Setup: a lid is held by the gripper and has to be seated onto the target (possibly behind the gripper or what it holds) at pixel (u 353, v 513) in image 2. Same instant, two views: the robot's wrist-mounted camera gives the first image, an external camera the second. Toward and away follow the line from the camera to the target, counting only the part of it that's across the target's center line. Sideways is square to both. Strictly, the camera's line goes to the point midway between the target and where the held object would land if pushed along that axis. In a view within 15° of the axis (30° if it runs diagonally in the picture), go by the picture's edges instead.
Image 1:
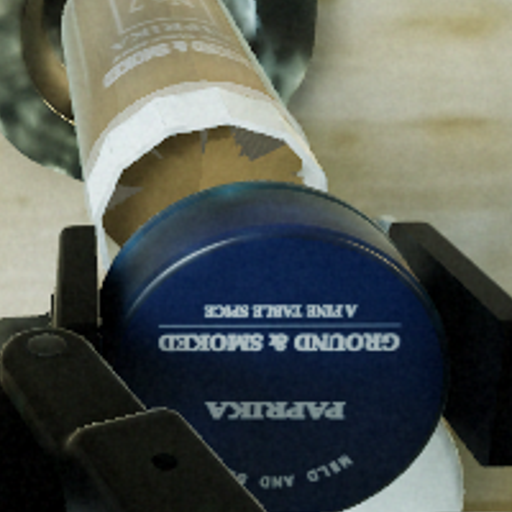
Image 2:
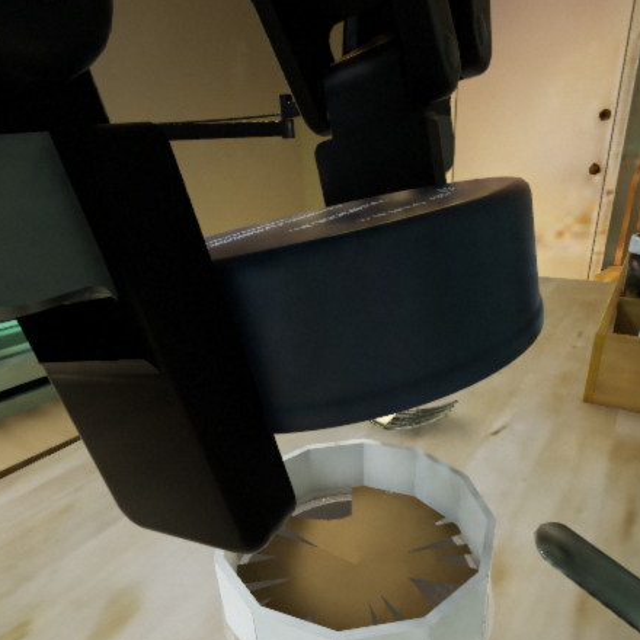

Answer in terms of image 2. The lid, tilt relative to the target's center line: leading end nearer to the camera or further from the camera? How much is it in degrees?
nearer, 2°

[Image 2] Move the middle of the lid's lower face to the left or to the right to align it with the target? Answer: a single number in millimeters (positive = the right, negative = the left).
0.4

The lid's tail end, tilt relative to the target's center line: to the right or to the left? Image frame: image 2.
left

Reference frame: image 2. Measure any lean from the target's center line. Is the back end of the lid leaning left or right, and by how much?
Left, 9°
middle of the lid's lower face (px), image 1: (253, 327)
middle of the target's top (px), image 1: (212, 222)
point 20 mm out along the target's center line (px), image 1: (236, 287)
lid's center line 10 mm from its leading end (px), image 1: (266, 362)
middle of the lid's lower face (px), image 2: (343, 336)
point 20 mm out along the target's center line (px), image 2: (348, 407)
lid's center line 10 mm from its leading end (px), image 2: (327, 266)
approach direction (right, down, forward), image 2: [0.05, 0.91, 0.41]
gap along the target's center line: 31.1 mm
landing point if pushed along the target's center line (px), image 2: (351, 512)
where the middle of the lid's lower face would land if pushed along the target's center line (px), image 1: (212, 220)
